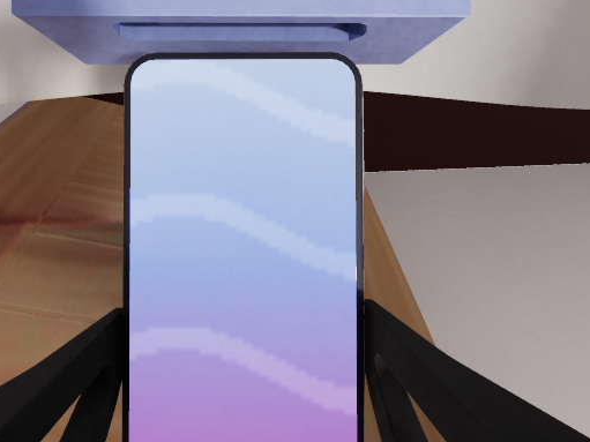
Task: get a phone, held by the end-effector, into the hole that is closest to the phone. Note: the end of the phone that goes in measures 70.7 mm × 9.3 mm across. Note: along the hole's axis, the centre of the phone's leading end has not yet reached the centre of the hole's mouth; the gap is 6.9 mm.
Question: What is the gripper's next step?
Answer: It's lined up and straight, so guide it straight in.
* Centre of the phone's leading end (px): (244, 53)
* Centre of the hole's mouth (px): (242, 32)
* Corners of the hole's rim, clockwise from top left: (108, 22), (372, 23), (357, 41), (124, 40)
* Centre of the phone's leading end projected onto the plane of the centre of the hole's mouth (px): (244, 30)
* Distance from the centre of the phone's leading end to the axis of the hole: 1.6 mm
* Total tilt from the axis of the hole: 1 deg
